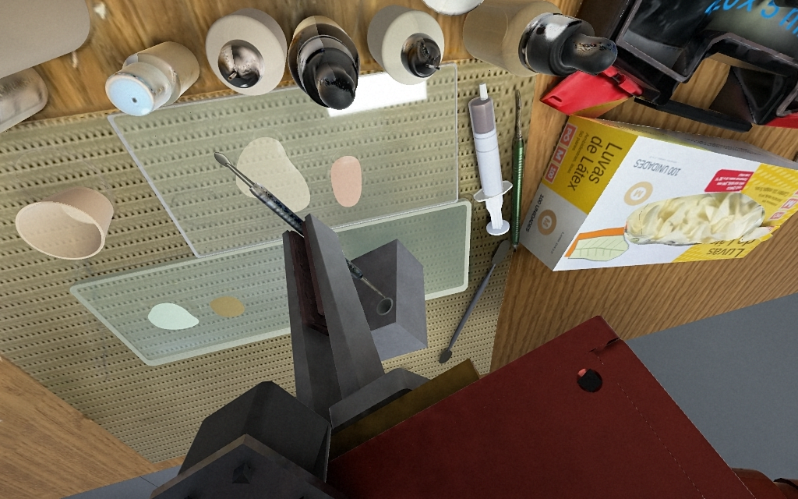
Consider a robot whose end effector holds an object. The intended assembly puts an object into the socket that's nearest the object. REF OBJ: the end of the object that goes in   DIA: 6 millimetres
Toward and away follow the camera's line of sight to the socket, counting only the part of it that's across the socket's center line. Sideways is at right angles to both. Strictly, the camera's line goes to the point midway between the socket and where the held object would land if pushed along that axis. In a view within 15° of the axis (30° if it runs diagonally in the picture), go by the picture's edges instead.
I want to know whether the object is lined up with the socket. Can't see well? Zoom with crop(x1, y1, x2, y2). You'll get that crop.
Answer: crop(330, 250, 430, 350)
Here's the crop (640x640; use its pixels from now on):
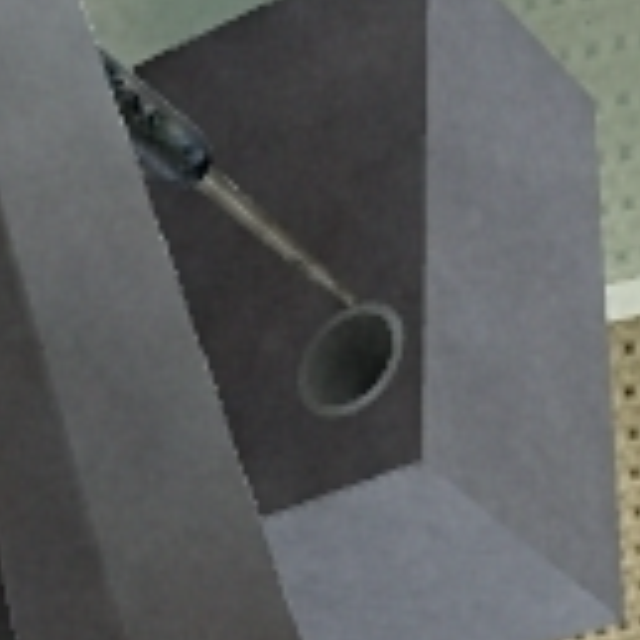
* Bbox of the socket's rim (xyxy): [307, 312, 393, 406]
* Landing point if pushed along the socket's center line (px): (386,330)

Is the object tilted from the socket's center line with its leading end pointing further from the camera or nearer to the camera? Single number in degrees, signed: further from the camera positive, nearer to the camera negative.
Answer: -0.9
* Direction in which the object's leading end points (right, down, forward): [0.56, 0.58, 0.59]
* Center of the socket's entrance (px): (350,358)
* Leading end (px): (353,303)
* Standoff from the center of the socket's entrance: 6 mm

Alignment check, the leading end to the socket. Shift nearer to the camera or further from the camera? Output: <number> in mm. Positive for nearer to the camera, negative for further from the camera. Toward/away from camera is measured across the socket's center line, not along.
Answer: -2

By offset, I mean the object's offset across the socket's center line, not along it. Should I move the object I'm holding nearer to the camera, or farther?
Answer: I should move it farther.

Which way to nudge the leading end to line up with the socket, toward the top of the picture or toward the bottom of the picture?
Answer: Down

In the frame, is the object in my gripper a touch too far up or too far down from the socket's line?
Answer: up
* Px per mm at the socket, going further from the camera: 6.8
